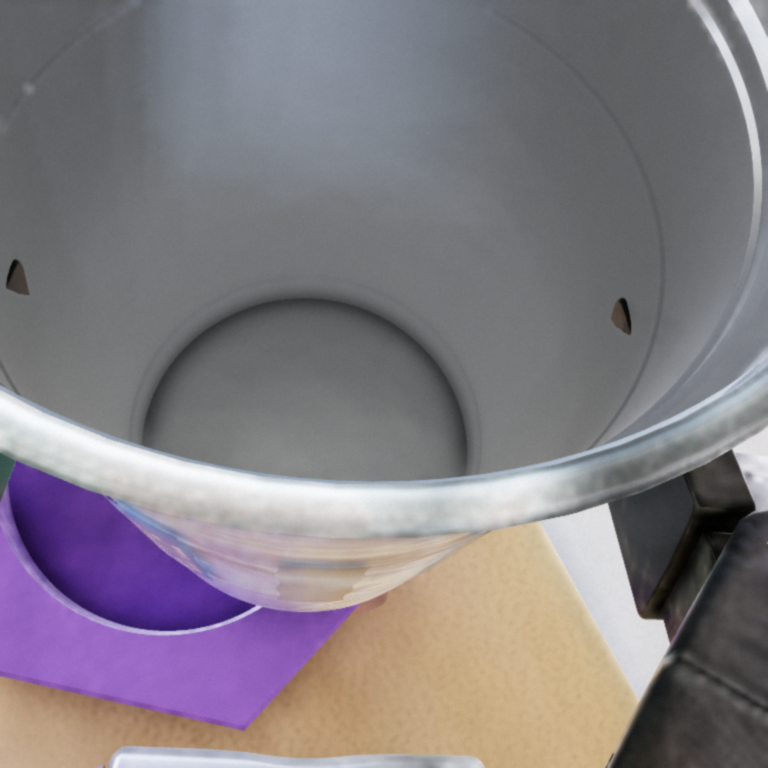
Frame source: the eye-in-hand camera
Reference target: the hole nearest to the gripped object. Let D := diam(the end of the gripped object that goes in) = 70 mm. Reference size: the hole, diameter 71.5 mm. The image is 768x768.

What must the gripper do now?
Tilt the gripped object's tail end 5° right and 11° toward the bottom of the picture, pivoting on its lower end. Shift the gripped object 2.64 cm left and 0.16 cm toward the bottom of the picture. Then slide it straight in.
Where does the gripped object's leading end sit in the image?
(307, 444)
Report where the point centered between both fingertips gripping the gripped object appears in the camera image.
(325, 287)
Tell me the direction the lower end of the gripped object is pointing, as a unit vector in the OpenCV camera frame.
[-0.11, 0.39, 0.91]
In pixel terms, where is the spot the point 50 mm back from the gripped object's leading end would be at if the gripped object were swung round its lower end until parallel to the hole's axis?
(345, 393)
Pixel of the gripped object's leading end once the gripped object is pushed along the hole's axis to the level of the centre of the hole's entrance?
(302, 451)
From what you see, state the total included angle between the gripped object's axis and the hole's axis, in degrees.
12°
